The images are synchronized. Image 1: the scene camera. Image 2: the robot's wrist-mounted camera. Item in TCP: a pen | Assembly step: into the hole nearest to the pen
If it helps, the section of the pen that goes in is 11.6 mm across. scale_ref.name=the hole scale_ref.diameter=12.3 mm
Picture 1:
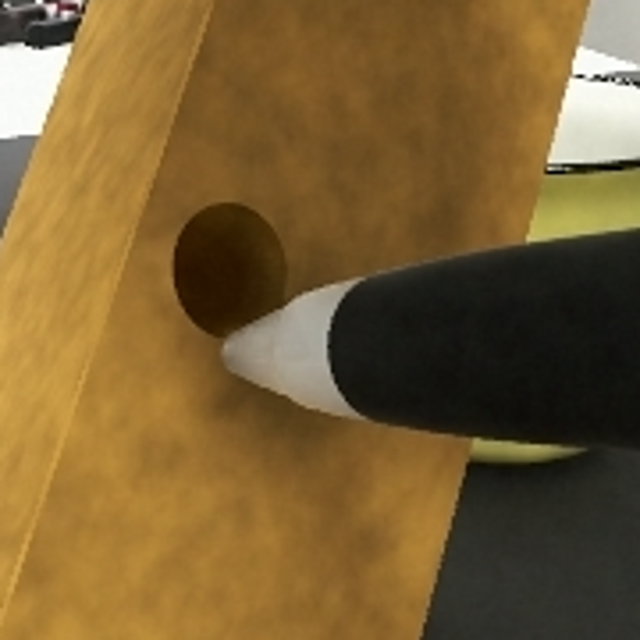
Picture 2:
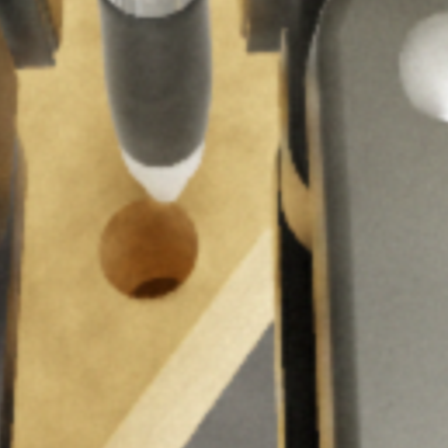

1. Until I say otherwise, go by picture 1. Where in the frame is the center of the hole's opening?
(231, 271)
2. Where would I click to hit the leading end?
(239, 353)
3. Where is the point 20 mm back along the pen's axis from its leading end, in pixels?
(402, 347)
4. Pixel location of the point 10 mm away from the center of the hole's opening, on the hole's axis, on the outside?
(303, 259)
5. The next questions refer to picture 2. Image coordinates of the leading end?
(165, 187)
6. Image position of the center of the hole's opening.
(148, 247)
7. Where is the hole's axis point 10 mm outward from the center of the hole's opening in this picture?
(143, 215)
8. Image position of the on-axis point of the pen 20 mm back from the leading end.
(161, 118)
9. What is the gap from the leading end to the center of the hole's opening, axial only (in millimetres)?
0.8
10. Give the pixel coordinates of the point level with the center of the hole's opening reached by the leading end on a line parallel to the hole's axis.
(166, 190)
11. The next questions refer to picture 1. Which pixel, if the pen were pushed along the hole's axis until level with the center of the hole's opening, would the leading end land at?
(234, 353)
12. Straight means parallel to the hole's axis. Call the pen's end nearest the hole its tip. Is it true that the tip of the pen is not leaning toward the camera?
Yes
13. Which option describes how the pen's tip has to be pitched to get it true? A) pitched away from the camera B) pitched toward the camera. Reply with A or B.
B
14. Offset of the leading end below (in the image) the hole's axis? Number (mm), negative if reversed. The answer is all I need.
7.3
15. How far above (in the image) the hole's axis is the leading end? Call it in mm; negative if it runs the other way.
-7.3
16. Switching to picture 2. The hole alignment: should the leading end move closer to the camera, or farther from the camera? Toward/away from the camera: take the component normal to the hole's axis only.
Closer
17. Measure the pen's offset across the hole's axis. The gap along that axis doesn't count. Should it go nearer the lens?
Yes
